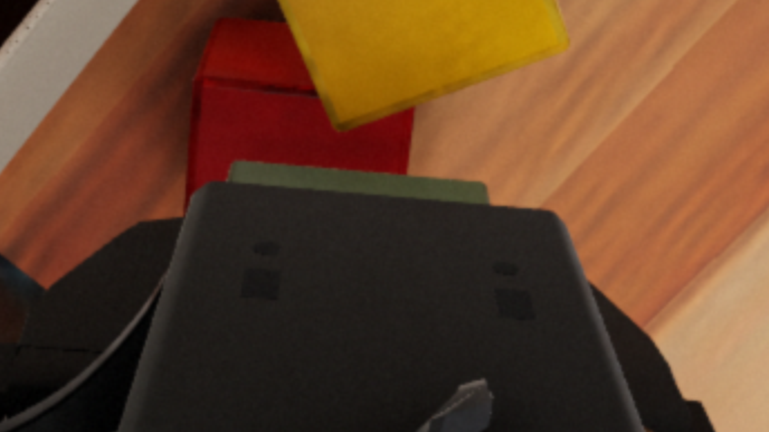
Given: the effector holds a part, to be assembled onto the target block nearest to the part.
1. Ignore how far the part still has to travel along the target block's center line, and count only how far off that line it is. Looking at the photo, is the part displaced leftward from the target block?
No

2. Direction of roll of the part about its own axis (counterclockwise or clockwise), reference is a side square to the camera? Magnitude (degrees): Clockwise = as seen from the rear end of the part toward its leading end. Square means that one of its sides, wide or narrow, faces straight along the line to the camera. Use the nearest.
3 degrees clockwise

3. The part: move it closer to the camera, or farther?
Farther

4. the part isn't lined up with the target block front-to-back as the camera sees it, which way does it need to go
back, away from the camera
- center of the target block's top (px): [295, 189]
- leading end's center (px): [349, 285]
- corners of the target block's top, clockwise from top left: [191, 76], [417, 99], [393, 295], [178, 276]
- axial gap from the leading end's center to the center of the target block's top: 33 mm
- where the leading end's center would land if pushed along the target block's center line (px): [355, 175]
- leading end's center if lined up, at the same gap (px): [278, 300]
